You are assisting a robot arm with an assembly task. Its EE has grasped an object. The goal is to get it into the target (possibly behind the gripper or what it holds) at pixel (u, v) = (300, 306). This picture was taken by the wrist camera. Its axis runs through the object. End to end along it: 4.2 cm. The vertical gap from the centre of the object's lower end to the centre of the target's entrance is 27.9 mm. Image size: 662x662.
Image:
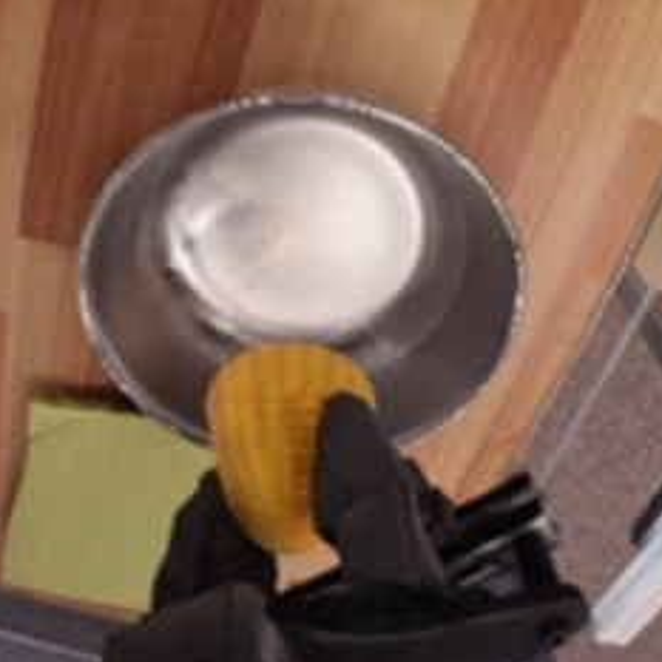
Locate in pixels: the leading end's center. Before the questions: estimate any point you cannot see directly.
(290, 410)
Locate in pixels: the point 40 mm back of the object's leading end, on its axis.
(290, 539)
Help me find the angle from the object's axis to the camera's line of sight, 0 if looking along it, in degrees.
41°
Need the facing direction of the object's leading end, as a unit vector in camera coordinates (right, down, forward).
[-0.02, -0.57, 0.82]
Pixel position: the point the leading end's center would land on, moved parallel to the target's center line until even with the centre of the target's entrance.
(292, 346)
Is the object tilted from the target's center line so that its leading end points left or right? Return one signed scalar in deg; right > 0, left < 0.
-1
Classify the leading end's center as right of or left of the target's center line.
left
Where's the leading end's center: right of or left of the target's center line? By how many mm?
left, 1.8 mm
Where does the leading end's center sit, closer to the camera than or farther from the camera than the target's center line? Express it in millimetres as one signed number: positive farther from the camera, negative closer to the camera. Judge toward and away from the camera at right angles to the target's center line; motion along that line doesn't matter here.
12.5
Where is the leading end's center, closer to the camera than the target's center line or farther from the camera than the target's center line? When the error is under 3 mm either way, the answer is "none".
farther
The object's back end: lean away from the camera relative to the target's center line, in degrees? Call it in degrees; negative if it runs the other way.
3
